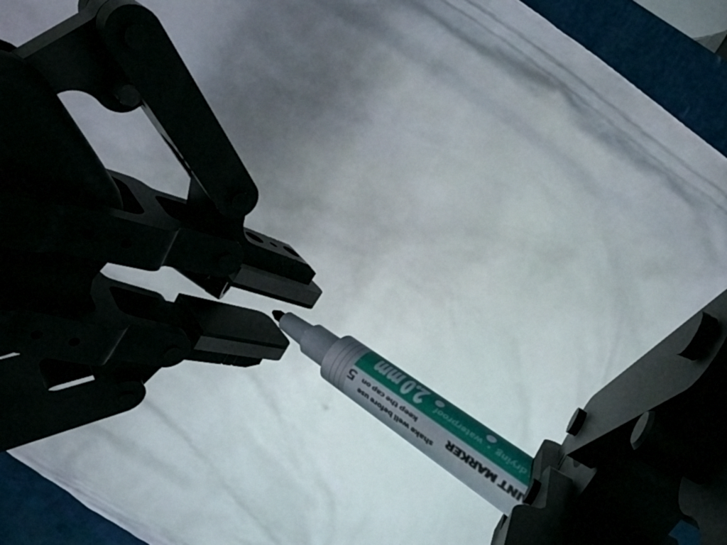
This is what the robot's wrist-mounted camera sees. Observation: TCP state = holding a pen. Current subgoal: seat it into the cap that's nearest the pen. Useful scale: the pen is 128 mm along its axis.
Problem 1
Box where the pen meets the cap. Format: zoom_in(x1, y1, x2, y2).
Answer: zoom_in(180, 230, 330, 380)
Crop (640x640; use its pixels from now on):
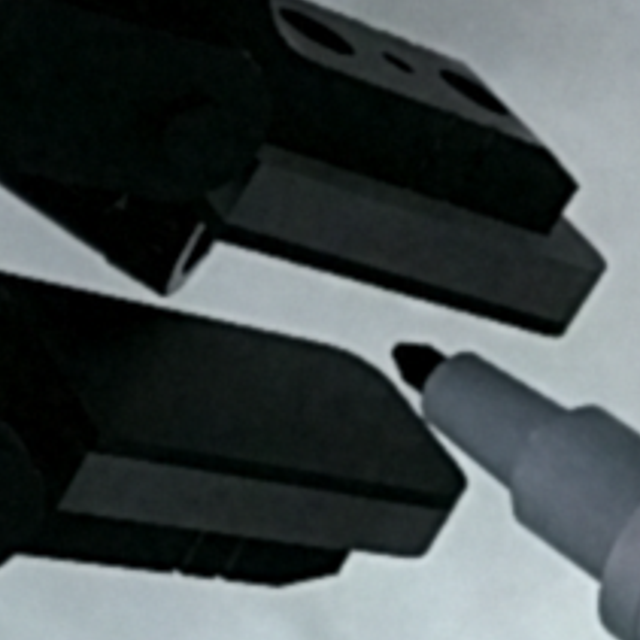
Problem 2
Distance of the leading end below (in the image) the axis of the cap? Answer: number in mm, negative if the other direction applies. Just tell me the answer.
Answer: 1.7
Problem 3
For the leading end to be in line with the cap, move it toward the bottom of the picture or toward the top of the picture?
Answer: up
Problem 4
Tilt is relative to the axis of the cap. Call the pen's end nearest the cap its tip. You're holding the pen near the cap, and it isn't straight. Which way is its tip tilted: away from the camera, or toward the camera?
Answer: away
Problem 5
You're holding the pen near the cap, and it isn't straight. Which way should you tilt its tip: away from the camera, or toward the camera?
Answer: toward
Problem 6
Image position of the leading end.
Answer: [397, 349]
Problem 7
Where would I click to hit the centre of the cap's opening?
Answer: [221, 215]
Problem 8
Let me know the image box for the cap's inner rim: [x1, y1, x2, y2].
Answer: [181, 156, 260, 275]
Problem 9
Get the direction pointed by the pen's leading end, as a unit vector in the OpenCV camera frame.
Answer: [-0.75, -0.44, 0.50]
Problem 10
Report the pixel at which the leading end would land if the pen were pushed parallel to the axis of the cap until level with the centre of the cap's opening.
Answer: [209, 233]
